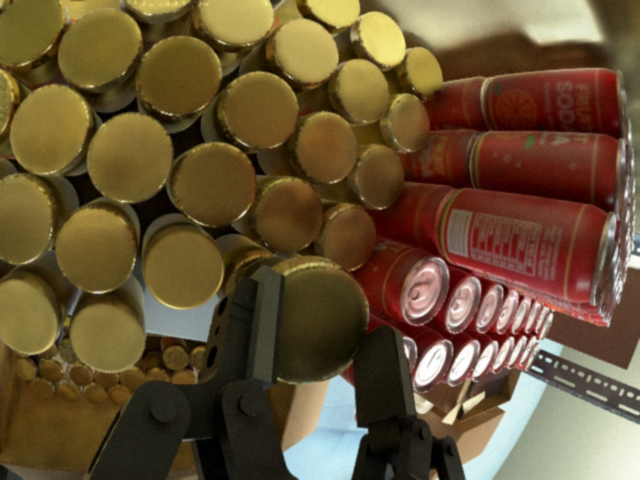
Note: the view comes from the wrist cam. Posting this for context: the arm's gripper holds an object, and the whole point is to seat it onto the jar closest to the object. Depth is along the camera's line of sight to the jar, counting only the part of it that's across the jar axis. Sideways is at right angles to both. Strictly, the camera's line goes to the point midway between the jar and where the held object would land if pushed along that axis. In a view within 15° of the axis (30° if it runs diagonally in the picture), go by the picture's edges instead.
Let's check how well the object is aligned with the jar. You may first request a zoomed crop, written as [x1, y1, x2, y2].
[170, 140, 430, 400]
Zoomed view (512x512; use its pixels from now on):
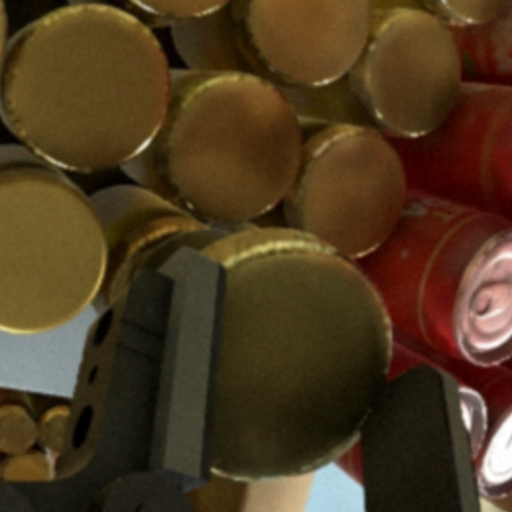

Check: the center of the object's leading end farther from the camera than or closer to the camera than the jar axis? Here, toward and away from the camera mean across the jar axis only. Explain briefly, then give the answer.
Leading end at (262, 351), jar at (314, 400)
Gap along the axis ≈ 7.0 mm
Pushed straight on, it lands at (246, 338)
Its miss has a component of 92.0 px closer to the camera
Scale that way ≈ 3.41 px/mm
Offset = 92.0 / 3.41 = 27.0 mm
Final answer: Closer

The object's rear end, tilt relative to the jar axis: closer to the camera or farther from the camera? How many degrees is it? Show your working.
If it were straight, the object would be seen about 38° from end-on
It's seen about 31° from end-on
Its rear end leans 38 - 31 = 7° closer to the camera, so its leading end points farther from the camera
Final answer: Closer, 7°
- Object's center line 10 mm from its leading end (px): (283, 370)
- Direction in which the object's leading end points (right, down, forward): [-0.43, -0.13, 0.89]
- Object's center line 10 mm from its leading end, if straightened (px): (287, 372)
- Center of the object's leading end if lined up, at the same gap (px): (331, 414)
